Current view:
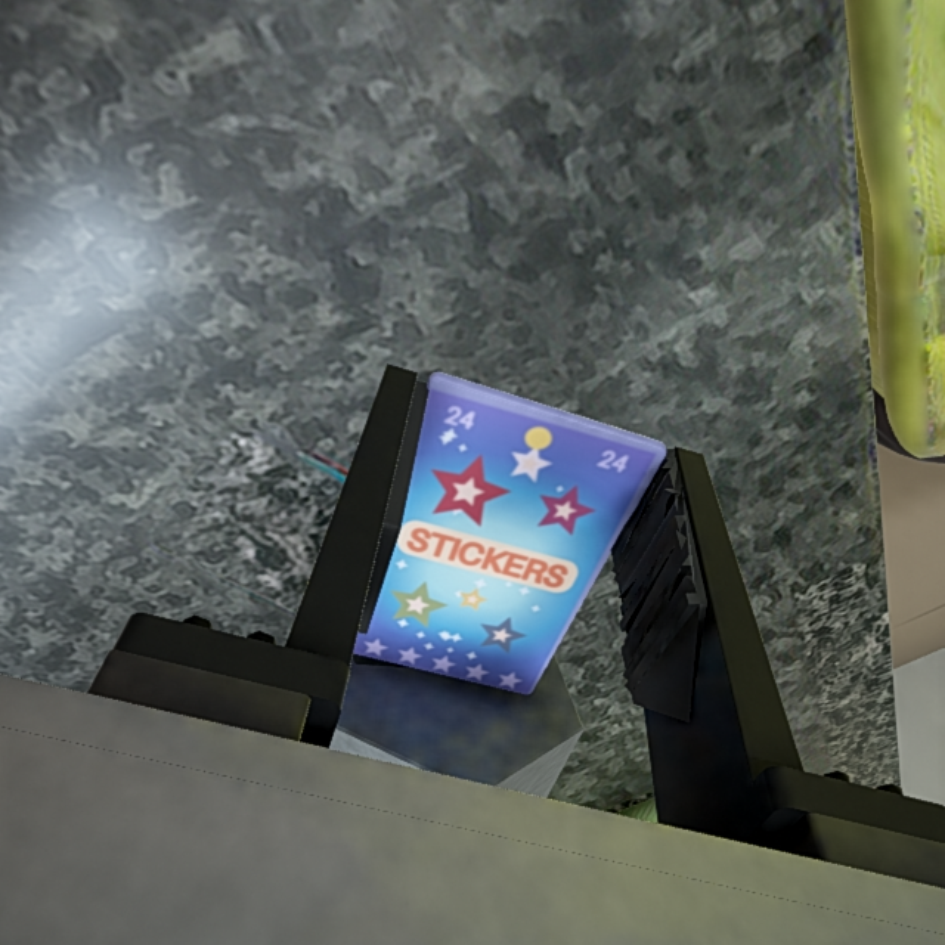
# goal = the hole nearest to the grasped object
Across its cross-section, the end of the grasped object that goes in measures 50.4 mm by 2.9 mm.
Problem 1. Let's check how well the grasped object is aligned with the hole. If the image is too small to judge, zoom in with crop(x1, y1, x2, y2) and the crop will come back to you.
crop(160, 350, 630, 820)
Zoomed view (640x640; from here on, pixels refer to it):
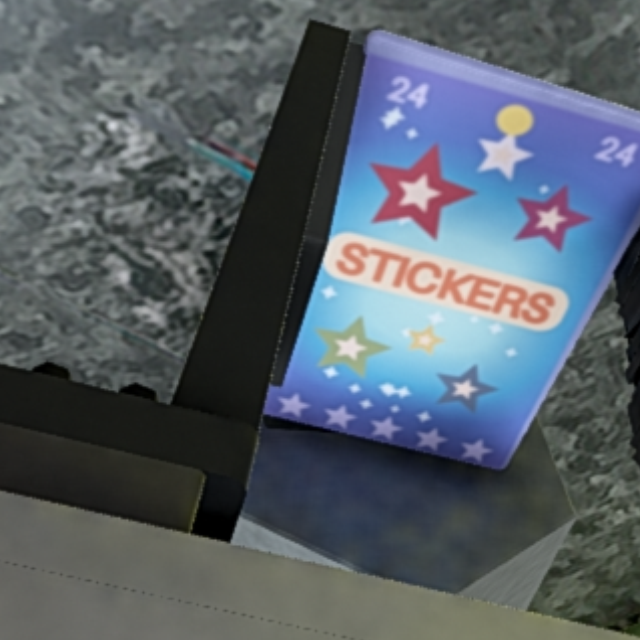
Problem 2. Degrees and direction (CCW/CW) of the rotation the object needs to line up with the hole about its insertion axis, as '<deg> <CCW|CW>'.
14.6 CCW
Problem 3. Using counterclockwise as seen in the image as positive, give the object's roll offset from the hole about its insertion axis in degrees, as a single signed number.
-14.6
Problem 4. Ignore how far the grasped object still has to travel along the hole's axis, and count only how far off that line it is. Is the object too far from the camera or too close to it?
Too close to the camera, by 5 mm.
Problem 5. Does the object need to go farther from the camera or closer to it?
Farther from the camera, by 5 mm.
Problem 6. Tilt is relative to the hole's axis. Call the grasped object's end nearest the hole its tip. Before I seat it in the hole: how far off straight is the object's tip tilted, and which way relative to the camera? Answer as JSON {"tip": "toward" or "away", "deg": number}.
{"tip": "away", "deg": 5.3}
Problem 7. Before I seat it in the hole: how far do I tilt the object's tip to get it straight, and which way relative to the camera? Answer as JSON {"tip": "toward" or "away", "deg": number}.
{"tip": "toward", "deg": 5.3}
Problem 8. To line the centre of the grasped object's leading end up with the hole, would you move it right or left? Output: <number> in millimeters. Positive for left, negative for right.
-1
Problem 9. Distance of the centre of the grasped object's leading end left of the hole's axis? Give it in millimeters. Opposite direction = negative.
1
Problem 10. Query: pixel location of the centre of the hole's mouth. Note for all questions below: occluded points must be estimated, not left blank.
[390, 428]
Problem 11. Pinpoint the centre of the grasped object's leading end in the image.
[382, 439]
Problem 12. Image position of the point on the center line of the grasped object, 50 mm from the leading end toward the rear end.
[460, 252]
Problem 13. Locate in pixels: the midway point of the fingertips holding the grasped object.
[499, 157]
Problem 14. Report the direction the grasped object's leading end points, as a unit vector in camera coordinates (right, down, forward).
[-0.28, 0.77, 0.58]
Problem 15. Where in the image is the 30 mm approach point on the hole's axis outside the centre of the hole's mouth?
[435, 314]
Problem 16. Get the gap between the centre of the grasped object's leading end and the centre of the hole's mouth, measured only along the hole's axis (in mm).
2 mm
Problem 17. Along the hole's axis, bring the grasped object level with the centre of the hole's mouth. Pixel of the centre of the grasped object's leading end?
[380, 445]
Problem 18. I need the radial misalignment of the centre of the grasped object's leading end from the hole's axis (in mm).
5 mm
